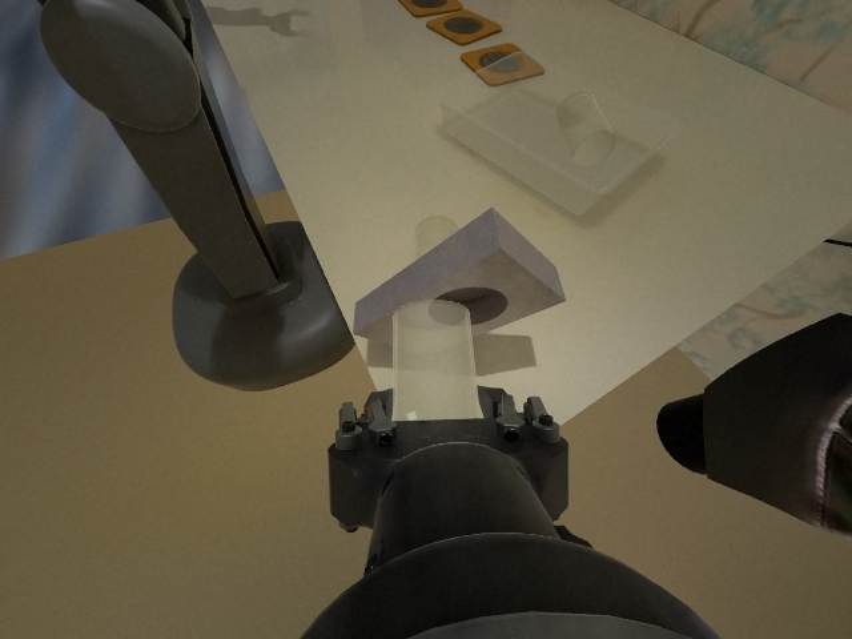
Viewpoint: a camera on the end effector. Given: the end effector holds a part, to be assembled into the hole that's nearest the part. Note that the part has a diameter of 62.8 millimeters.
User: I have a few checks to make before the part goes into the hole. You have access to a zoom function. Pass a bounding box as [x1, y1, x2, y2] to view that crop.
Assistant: [330, 240, 590, 500]
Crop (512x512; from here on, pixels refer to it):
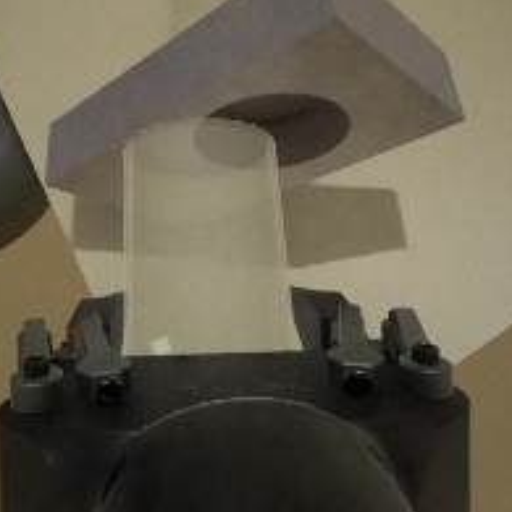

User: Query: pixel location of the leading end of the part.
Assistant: [199, 150]

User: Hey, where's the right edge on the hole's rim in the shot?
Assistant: [350, 128]

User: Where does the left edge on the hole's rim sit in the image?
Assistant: [193, 142]

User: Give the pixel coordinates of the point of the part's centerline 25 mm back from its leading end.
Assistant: [202, 207]

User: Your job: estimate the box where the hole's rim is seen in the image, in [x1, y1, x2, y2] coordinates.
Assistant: [193, 93, 350, 169]

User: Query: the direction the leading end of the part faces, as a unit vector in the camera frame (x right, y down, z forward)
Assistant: [-0.04, -0.92, 0.39]

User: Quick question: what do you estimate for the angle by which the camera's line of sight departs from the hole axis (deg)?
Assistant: 62°

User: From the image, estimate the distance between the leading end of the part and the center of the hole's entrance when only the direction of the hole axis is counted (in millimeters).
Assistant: 6.9 mm

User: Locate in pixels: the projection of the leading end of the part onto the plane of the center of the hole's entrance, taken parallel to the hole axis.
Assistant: [198, 136]

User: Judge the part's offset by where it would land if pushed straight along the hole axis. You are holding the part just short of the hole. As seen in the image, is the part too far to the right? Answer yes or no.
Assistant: No

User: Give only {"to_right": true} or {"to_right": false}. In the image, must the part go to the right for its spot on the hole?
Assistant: {"to_right": true}

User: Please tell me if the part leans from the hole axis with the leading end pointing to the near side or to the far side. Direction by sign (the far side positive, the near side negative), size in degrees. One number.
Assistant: -4

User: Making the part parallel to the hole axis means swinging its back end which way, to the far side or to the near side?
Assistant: Near side

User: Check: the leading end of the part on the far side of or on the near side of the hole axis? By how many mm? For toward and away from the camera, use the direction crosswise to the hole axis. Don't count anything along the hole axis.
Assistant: Unclear from this view: probably between 14.0 mm to the near side and 3.0 mm to the near side. A closer look or another angle would help.
